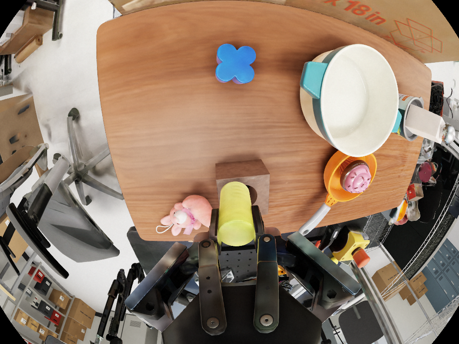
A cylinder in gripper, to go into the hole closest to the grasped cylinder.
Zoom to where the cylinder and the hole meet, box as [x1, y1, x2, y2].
[180, 140, 300, 260]
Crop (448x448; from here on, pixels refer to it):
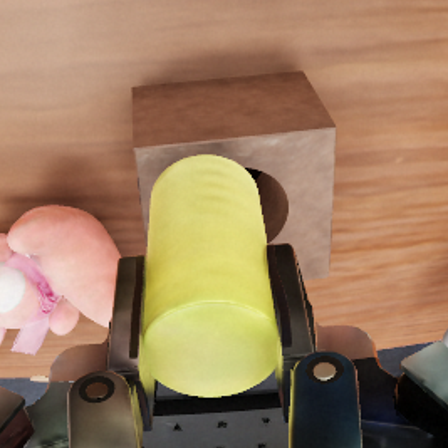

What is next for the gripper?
Swing the cylinder's tail end 4° to the right, pivoting on its leading end. Shift the cylinder 8.0 mm to the right and 13.4 mm further from the camera. Then guide it straight in.

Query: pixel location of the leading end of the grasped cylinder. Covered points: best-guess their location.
(204, 200)

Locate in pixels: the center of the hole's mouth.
(236, 213)

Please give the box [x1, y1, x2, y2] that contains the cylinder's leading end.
[151, 154, 258, 242]

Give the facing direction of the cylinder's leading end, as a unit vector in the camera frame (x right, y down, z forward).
[0.00, -0.46, 0.89]

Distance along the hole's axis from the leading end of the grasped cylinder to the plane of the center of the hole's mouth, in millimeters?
9.2 mm

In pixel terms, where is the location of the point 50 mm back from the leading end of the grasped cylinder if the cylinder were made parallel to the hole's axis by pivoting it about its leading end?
(228, 325)
